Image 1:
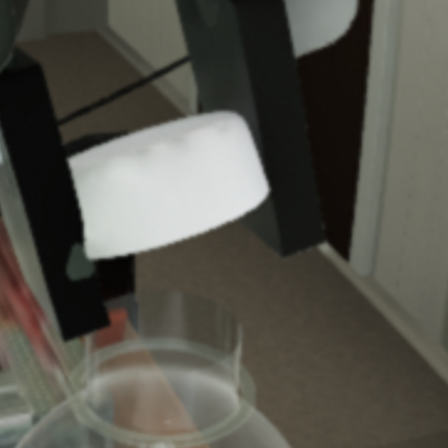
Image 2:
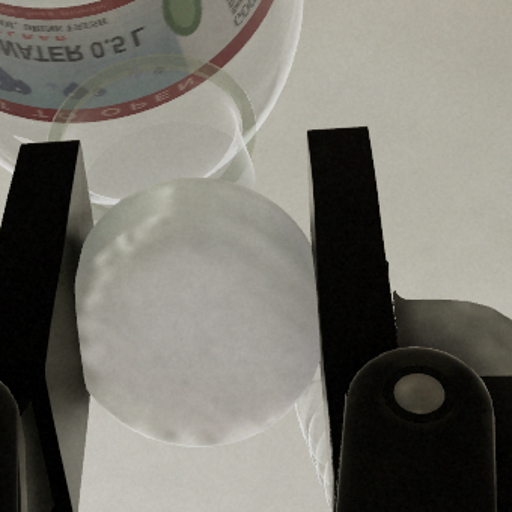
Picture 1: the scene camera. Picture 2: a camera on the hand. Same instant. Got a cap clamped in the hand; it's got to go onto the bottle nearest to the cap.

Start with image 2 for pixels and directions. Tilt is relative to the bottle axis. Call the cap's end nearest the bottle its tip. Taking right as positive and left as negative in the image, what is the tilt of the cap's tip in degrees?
9.0°

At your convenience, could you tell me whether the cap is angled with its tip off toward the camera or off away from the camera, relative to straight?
Away

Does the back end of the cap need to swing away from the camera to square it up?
Yes

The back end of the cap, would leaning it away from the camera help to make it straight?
Yes
